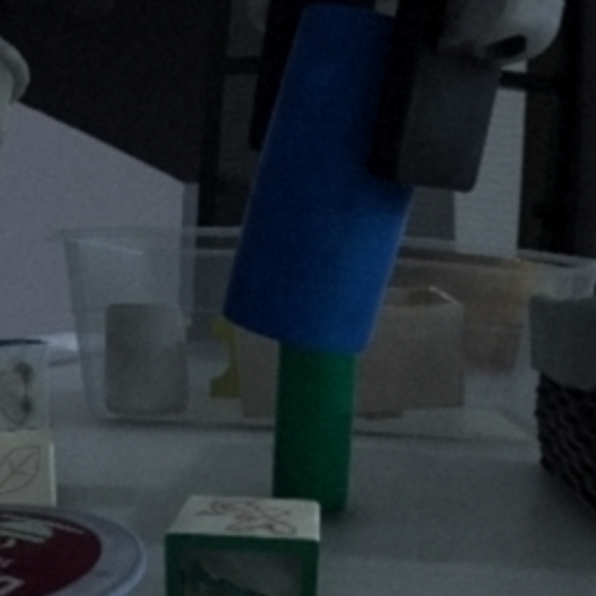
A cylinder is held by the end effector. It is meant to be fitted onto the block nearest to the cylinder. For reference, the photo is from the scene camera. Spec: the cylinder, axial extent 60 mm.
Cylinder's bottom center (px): (293, 329)
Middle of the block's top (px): (247, 514)
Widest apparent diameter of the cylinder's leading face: 151 px
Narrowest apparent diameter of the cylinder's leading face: 29 px
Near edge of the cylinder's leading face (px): (291, 345)
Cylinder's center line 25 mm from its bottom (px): (328, 204)
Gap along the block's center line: 38.8 mm
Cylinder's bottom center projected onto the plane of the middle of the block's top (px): (283, 524)
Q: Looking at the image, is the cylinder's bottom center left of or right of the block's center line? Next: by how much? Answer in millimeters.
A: 7.4 mm right
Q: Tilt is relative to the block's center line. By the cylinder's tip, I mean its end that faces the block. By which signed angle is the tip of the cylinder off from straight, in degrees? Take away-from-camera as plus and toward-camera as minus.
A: +10°
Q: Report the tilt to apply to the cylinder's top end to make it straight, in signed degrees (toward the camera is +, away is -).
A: -10°
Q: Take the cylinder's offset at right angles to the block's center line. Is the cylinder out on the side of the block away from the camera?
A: No
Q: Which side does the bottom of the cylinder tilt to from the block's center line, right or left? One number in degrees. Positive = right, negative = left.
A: -12
